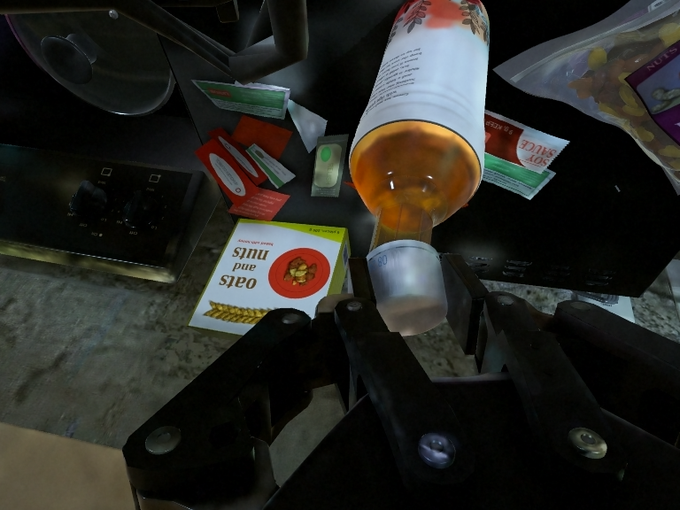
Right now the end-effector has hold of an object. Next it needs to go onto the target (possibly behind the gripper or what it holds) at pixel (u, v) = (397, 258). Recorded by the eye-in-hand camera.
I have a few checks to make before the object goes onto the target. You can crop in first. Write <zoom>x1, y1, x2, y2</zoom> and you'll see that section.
<zoom>300, 170, 480, 350</zoom>
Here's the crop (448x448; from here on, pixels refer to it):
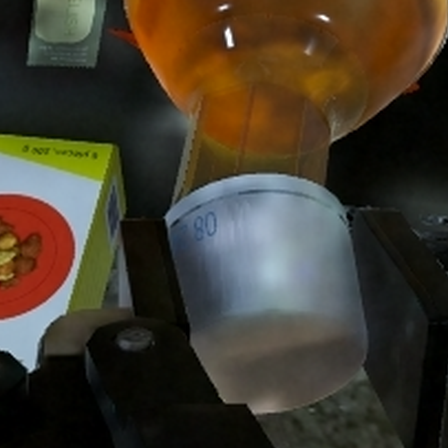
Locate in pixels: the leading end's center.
[251, 236]
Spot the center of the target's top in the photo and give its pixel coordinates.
[242, 221]
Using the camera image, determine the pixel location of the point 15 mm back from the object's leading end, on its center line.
[261, 314]
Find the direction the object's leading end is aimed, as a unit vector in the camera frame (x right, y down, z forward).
[-0.02, -0.77, 0.64]
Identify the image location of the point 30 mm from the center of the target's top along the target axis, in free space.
[219, 374]
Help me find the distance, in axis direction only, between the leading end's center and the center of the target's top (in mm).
7.9
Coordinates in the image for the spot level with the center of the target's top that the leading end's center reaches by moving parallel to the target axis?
[256, 199]
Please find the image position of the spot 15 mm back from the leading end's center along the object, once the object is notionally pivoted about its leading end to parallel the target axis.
[239, 314]
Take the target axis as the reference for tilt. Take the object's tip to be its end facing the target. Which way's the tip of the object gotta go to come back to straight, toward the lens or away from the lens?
Toward
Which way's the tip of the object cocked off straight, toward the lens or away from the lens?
Away
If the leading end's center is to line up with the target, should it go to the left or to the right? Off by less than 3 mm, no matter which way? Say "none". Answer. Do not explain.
none
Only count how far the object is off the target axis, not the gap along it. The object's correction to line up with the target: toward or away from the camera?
Away
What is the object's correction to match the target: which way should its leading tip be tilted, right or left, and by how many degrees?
Right, 12.4 degrees
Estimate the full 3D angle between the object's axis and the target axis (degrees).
12.6
